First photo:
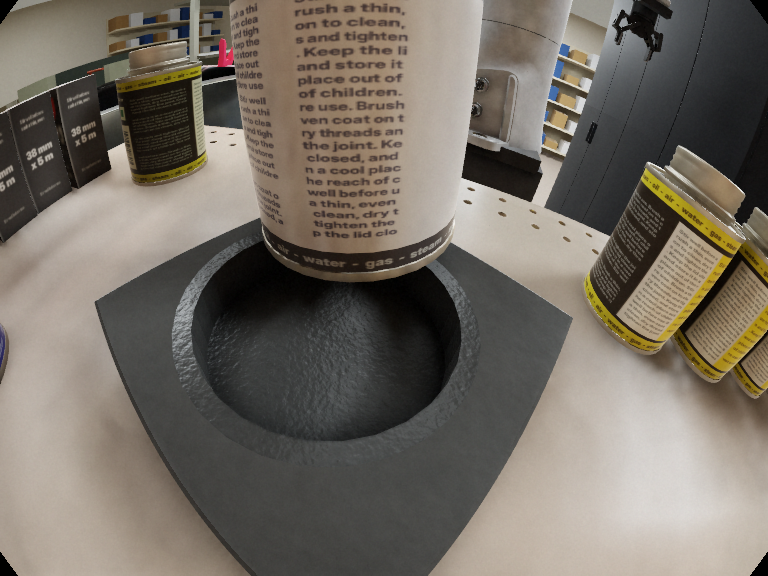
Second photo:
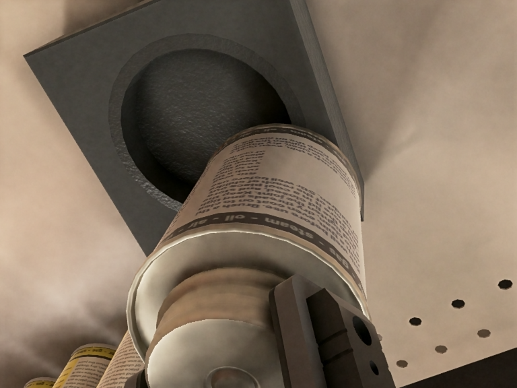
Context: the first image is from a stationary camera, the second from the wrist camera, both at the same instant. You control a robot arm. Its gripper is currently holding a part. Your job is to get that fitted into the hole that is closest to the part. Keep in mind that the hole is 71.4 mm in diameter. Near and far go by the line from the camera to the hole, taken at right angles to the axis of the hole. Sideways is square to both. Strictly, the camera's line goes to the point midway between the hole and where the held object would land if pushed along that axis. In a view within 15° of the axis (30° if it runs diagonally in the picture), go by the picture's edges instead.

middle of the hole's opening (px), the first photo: [326, 306]
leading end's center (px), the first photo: [358, 216]
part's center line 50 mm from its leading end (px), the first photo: [356, 66]
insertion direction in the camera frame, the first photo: [-0.15, 0.72, 0.68]
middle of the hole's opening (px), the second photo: [205, 137]
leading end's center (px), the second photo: [279, 200]
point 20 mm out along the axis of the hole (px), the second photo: [190, 161]
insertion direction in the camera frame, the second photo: [0.19, -0.53, 0.82]
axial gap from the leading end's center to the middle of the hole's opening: 4.7 mm
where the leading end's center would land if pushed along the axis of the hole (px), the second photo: [281, 193]
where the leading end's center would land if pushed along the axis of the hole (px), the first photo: [356, 228]
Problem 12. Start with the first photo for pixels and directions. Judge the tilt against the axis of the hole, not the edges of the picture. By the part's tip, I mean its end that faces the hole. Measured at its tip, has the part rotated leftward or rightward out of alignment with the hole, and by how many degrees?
Rightward, 7°
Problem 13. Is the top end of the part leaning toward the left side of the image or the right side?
Left side
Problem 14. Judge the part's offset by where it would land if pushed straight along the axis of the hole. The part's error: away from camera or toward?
Away from the camera.
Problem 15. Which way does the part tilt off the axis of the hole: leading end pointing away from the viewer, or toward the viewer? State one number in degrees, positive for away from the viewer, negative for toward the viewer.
1
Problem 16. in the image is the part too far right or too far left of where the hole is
too far right
